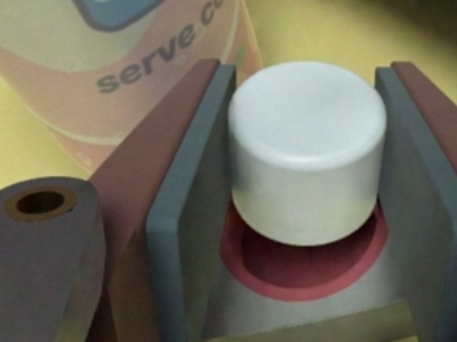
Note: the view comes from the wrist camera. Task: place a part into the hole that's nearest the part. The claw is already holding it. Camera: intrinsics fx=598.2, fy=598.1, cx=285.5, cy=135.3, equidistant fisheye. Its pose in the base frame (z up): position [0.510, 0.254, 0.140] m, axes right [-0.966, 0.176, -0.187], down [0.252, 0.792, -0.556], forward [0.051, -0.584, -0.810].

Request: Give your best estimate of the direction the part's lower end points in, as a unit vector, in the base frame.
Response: [0.22, 0.16, -0.96]

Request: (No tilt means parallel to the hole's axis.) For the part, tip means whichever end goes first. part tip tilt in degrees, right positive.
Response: -14

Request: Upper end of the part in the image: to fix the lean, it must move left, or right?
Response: left

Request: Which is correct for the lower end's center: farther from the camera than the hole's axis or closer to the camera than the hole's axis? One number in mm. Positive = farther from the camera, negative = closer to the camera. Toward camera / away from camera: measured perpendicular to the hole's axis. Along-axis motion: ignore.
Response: -0.8

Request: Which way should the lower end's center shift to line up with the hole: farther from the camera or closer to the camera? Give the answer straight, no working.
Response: Farther

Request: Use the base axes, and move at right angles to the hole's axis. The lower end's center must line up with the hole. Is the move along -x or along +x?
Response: +x

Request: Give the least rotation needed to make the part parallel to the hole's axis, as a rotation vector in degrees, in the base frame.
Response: [-9, 13, 0]

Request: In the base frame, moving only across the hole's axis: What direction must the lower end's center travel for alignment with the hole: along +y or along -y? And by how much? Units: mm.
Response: 0.6 mm -y

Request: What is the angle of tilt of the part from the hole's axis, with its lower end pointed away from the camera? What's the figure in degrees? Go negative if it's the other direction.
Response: -8

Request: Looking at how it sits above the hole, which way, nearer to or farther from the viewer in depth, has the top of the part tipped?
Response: Away from the viewer

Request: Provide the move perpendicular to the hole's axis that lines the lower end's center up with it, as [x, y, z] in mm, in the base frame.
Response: [2.6, -0.6, 0.0]
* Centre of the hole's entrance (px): [300, 216]
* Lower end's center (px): [304, 187]
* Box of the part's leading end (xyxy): [232, 137, 376, 246]
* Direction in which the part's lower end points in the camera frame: [0.00, 0.72, 0.70]
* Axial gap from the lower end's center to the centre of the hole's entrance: 11.6 mm
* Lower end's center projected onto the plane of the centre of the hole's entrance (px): [313, 215]
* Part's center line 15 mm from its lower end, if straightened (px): [289, 142]
